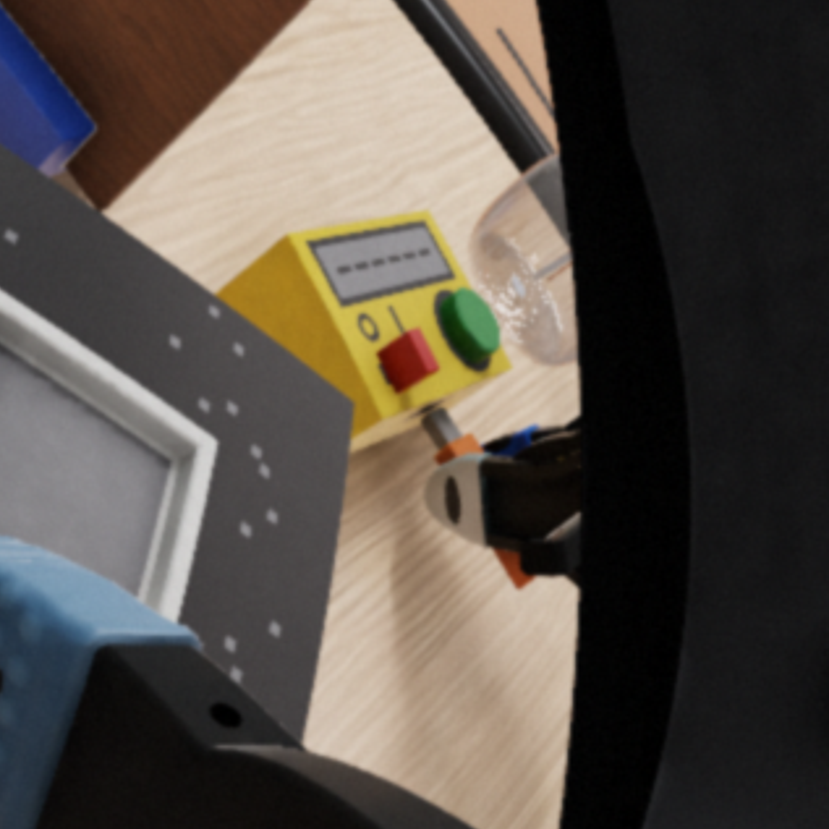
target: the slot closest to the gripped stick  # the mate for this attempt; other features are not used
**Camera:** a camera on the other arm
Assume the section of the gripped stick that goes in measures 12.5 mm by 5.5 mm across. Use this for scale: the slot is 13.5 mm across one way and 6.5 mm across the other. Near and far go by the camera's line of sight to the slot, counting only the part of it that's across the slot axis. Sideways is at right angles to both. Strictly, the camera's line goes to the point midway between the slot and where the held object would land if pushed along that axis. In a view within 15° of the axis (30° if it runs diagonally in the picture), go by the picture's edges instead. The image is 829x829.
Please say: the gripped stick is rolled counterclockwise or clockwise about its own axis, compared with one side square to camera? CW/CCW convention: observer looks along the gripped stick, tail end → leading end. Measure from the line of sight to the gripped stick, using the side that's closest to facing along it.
counterclockwise
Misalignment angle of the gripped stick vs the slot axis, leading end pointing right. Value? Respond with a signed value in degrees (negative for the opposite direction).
-9
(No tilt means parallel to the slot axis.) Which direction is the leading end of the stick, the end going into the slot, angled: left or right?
left
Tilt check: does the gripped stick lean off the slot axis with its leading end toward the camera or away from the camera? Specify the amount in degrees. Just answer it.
4° away
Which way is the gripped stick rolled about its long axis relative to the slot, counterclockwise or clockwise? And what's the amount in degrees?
Can't tell exactly from this view: probably between 5° clockwise and 33° counterclockwise. A closer look or another angle would help.
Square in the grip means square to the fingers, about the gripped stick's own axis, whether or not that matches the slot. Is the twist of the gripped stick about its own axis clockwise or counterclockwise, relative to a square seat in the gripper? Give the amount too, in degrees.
Can't tell exactly from this view: somewhere between 30° clockwise and 8° counterclockwise. I'd look again from closer, or from another side.
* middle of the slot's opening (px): [426, 409]
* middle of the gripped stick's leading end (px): [430, 413]
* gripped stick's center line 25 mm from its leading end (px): [468, 469]
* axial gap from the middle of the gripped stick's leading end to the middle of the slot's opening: 1 mm
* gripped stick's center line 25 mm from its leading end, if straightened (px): [459, 475]
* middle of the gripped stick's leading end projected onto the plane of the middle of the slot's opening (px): [429, 409]
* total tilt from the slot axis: 10°
